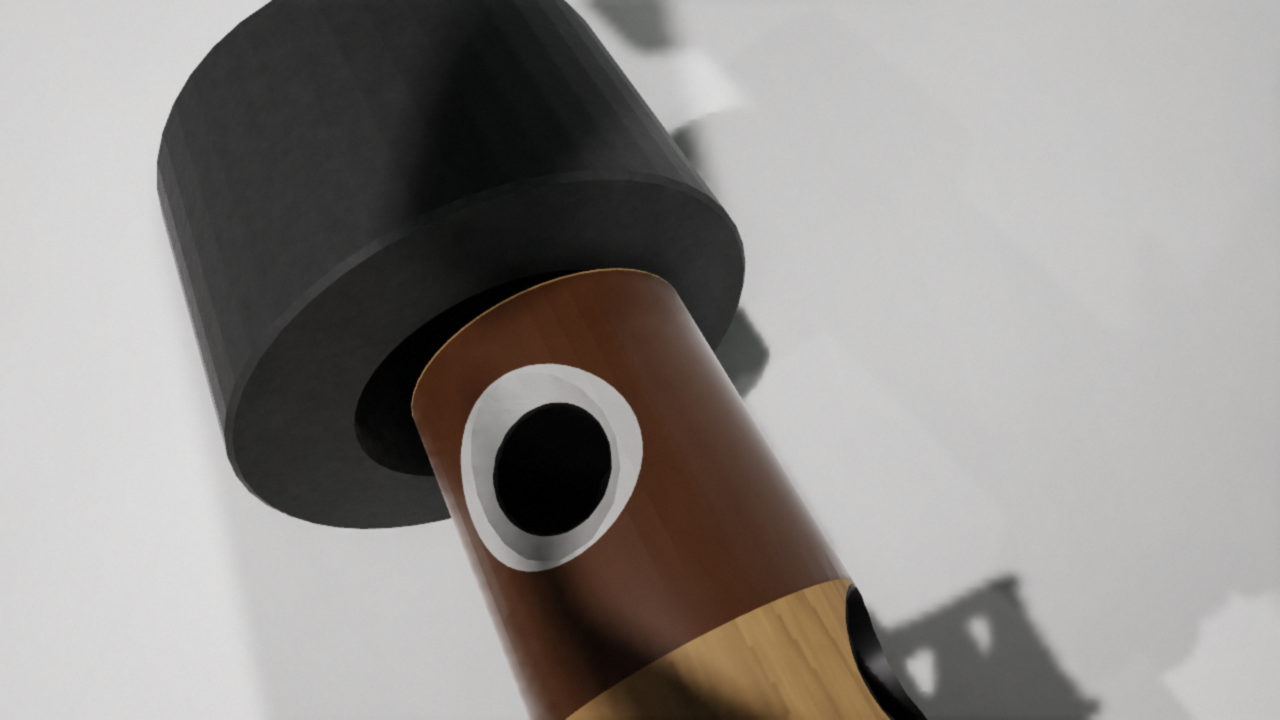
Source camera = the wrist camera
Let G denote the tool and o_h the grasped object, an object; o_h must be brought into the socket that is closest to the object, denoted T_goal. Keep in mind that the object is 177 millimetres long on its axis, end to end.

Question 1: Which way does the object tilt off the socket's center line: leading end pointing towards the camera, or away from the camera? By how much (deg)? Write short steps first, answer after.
Leading end at (553,367)
30 mm back along its center line: (685,635)
If it were straight, that would be at (692,630)
The difference has a component of 1.4 px away from the camera
At about 2.23 px/mm, that's 1.4 / 2.23 = 0.6 mm
Its back end leans asin(0.6 / 30) = 1° that way, so its leading end points towards the camera
Answer: towards, 1°

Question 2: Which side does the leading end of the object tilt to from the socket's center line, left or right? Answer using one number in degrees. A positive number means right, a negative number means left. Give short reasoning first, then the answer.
Leading end at (553,367)
30 mm back along its center line: (685,635)
If it were straight, that would be at (692,630)
The difference has a component of 7.6 px left
At about 11.47 px/mm, that's 7.6 / 11.47 = 0.7 mm
Its back end leans asin(0.7 / 30) = 1° that way, so its leading end points right
Answer: 1

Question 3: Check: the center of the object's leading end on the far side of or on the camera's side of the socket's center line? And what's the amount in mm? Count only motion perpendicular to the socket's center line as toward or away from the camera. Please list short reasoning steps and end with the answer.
Leading end at (553,367), socket at (516,383)
Gap along the axis ≈ 3.0 mm
Pushed straight in, it lands at (542,346)
Its miss has a component of 21.8 px towards the camera
Scale that way ≈ 4.82 px/mm
Offset = 21.8 / 4.82 = 4.5 mm
Answer: camera's side, 4.5 mm

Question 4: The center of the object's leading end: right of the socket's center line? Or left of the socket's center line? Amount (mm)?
right, 4.3 mm

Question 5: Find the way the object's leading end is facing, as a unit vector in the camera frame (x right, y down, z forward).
[-0.43, -0.78, 0.45]

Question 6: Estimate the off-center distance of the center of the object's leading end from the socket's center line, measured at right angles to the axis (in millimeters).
6.2 mm

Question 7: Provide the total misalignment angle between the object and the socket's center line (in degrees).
2°
